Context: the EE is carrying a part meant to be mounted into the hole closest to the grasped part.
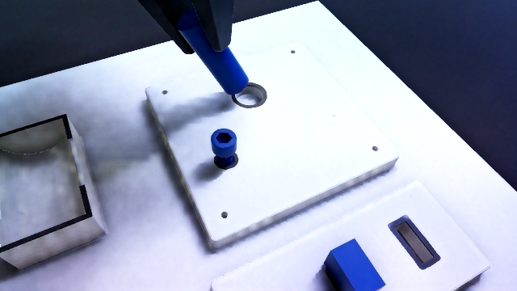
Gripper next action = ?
Swing the part's back end 26° right, pivoting on its leading end. Move the part 7 mm right and 1 mm farther from the camera. Then guide it straight in.
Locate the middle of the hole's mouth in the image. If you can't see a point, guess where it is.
[249, 94]
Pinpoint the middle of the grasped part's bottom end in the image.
[236, 84]
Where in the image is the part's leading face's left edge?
[224, 88]
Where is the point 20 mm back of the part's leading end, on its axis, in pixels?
[220, 60]
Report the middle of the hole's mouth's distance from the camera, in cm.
22.2 cm
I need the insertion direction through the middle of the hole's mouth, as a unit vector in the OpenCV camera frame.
[-0.03, 0.59, 0.80]
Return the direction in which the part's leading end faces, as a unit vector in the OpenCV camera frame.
[0.41, 0.52, 0.75]
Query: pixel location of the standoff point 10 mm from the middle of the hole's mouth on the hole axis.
[249, 82]
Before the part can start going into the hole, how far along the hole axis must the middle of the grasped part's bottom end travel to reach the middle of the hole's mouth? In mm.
9 mm
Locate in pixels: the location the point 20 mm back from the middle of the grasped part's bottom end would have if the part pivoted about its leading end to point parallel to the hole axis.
[236, 57]
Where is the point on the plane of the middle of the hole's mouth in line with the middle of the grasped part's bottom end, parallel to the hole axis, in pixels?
[237, 95]
